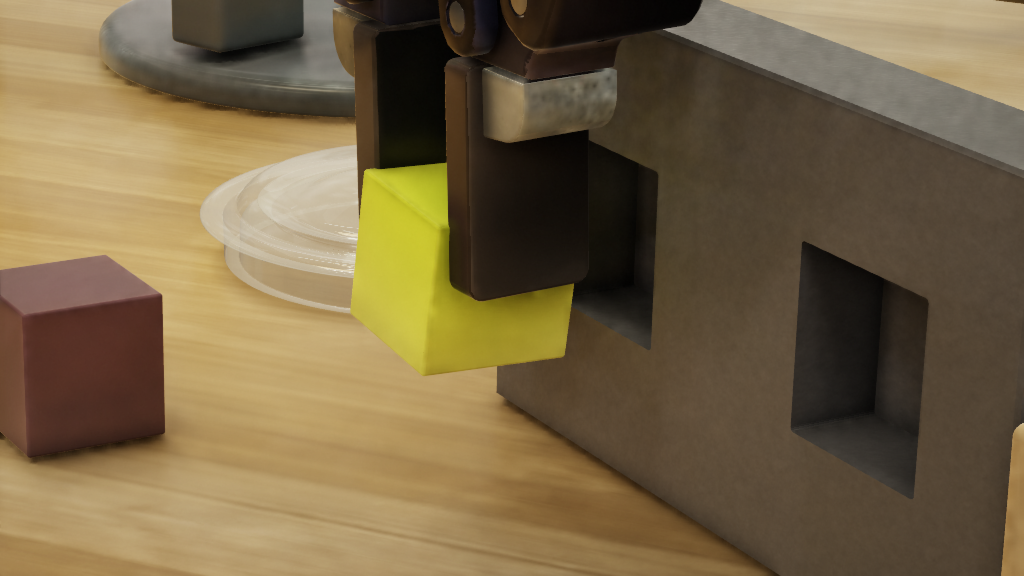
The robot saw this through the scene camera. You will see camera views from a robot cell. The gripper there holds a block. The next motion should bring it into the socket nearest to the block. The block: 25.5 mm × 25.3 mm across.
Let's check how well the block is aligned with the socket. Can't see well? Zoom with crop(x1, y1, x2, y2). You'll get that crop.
crop(270, 70, 760, 560)
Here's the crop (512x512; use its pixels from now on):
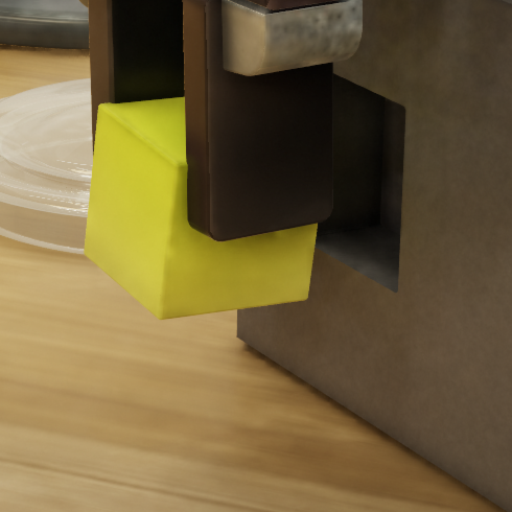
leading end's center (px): (277, 193)
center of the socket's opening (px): (350, 175)
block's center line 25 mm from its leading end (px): (136, 210)
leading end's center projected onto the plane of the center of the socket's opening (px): (357, 181)
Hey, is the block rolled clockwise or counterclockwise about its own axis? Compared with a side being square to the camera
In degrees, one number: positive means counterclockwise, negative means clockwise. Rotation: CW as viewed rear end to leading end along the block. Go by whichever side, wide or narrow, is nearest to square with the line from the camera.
-26
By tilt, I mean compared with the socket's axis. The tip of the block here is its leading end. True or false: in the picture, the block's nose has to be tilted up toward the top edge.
True
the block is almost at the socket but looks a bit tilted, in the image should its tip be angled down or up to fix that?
its tip should be angled up.
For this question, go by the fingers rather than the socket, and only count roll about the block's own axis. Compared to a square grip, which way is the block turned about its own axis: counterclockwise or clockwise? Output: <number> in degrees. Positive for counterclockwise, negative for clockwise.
-7
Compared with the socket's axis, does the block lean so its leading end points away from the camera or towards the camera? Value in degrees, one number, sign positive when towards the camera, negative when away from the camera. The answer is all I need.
-1
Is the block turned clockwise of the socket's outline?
Yes.
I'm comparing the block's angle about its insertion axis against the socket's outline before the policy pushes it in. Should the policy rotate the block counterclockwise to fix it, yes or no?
Yes.
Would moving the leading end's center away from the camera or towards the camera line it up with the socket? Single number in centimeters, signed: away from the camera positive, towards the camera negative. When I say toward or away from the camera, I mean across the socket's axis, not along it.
0.19
